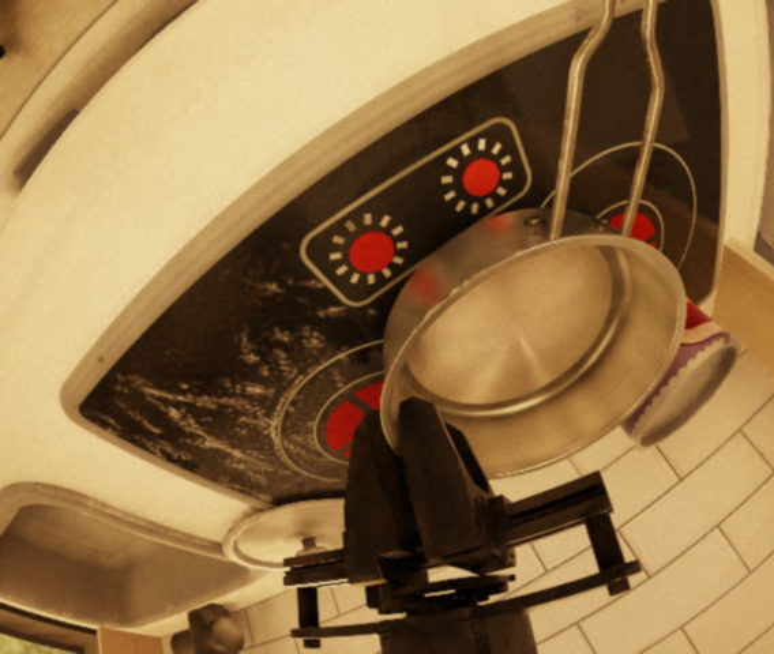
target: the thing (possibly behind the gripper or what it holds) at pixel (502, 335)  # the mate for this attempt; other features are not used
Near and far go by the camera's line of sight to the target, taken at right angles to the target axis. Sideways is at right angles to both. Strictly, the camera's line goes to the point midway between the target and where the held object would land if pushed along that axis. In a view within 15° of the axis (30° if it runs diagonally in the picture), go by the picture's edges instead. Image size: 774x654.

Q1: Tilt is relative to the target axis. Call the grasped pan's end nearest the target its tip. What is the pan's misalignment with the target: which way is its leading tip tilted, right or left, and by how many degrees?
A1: Right, 6.4 degrees
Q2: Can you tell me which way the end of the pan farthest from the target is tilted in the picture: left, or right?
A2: Left
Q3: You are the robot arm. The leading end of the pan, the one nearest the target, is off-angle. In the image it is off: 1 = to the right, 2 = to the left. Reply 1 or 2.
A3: 1
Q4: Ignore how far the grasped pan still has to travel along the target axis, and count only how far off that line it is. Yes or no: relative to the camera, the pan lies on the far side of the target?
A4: No
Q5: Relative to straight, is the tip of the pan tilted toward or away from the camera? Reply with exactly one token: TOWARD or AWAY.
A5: AWAY
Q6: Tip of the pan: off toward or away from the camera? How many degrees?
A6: Away, 6.7°
